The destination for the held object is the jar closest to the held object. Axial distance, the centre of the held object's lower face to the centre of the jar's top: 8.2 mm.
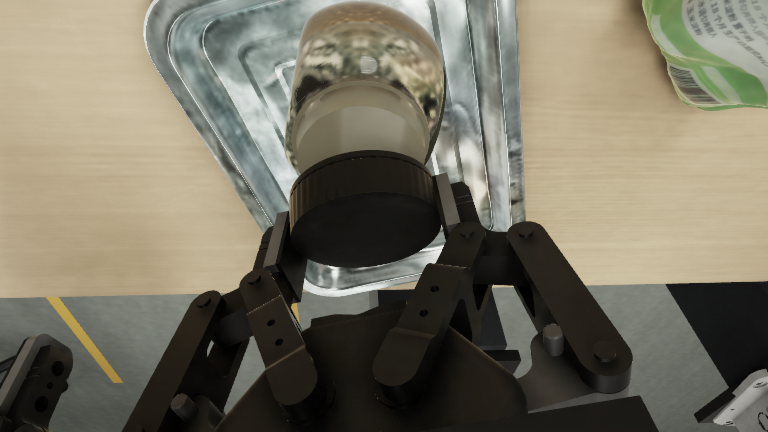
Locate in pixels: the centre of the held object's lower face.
x=363, y=196

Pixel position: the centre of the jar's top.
x=361, y=162

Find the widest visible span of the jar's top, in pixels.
128 px

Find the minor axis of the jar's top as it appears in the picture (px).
102 px

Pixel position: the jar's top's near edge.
x=359, y=105

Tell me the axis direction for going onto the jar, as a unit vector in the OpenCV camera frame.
[-0.06, -0.70, 0.71]

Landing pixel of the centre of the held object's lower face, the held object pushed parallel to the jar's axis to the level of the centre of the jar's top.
x=362, y=184

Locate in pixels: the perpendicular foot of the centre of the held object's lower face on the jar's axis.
x=362, y=174

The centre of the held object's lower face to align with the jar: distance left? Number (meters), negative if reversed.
0.000

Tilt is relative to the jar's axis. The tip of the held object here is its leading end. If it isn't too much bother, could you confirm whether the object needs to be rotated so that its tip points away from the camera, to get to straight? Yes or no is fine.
Yes

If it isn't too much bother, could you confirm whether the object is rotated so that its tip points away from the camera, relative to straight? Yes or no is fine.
No

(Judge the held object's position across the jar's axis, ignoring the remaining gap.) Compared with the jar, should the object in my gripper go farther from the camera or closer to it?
It should go closer to the camera.

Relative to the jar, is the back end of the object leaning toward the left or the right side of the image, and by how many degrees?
Toward the right side, 4 degrees

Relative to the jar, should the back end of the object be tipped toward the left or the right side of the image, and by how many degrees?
Toward the left side, 4 degrees
